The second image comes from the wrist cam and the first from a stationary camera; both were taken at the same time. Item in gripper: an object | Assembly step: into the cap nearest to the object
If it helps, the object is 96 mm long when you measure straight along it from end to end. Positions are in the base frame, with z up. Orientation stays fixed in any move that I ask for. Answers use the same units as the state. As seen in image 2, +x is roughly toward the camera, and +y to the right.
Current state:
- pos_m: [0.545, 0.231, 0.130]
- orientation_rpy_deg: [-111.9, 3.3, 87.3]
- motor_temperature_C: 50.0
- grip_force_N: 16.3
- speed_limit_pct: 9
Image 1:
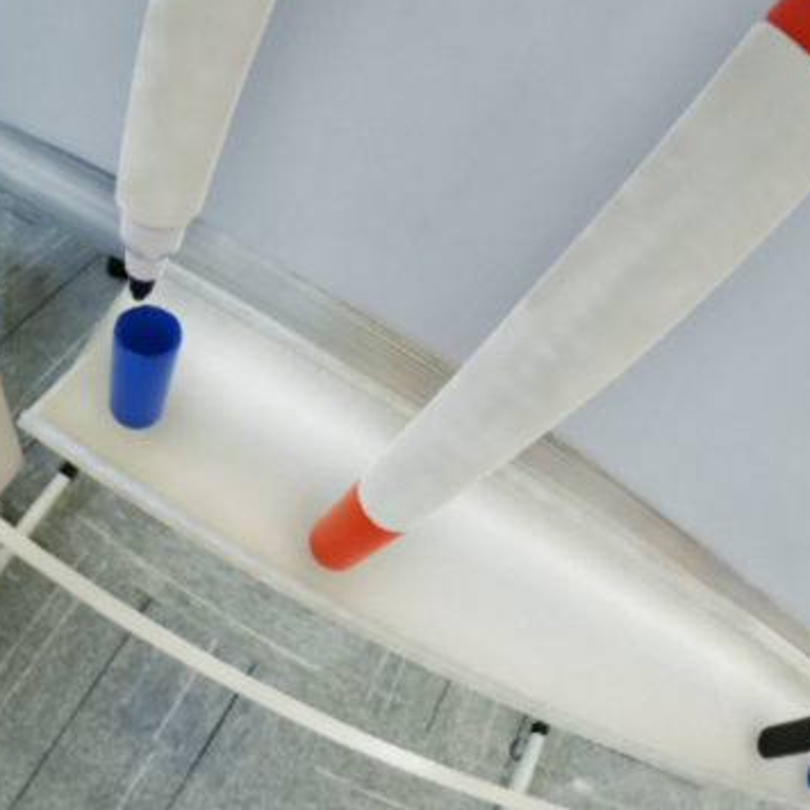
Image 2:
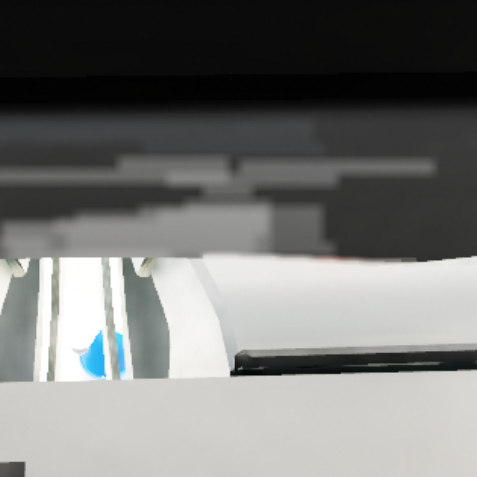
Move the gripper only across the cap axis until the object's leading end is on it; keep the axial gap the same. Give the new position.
[0.545, 0.236, 0.130]

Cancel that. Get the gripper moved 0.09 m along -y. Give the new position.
[0.545, 0.141, 0.130]
